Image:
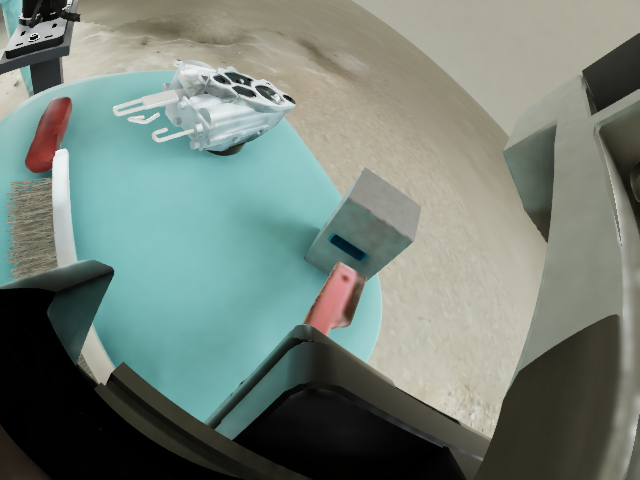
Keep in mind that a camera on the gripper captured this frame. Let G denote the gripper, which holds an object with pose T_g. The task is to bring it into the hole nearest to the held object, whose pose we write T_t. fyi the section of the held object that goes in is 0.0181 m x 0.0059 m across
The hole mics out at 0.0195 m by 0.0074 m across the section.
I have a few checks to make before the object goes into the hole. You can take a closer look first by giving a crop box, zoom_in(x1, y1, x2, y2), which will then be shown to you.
zoom_in(270, 220, 410, 360)
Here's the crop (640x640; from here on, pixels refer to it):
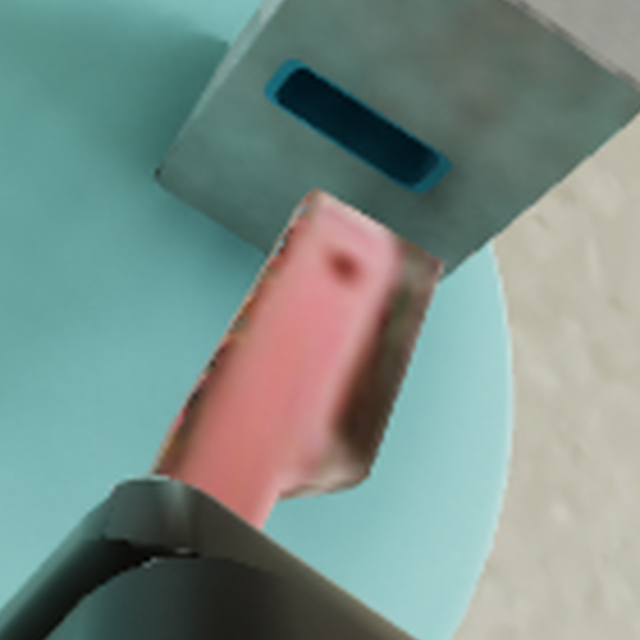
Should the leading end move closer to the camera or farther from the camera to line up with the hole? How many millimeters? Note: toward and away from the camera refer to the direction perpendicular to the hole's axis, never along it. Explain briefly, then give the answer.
Leading end at [373, 230], hole at [356, 128]
Gap along the axis ≈ 6.8 mm
Pushed straight in, it lands at [391, 188]
Its miss has a component of 40.6 px farther from the camera
Scale that way ≈ 5.78 px/mm
Offset = 40.6 / 5.78 = 7.0 mm
Answer: 7.0 mm closer
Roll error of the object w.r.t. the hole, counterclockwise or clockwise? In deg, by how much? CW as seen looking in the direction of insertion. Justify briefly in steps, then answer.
Across its leading end, its midline runs from [309, 188] to [436, 270]
Matched to the hole, that would run from [309, 188] to [436, 271]
So it's rolled about 1° counterclockwise
Answer: 1° counterclockwise
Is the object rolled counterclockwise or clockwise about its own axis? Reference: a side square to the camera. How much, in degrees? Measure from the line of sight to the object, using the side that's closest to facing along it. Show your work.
Across its leading end, its midline runs from [309, 188] to [436, 270]
Square to the camera, that would run from [302, 200] to [444, 259]
So it's rolled about 15° clockwise
Answer: 15° clockwise
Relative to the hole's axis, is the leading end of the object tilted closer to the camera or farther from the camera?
farther
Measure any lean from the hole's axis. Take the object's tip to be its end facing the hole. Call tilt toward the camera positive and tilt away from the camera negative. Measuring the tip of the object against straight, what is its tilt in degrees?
-5°
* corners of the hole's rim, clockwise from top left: [298, 63], [444, 158], [412, 190], [270, 98]
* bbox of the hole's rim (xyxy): [270, 63, 444, 190]
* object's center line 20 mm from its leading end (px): [318, 360]
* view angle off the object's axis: 46°
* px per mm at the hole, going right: 8.9
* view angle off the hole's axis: 48°
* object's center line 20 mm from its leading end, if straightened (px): [313, 369]
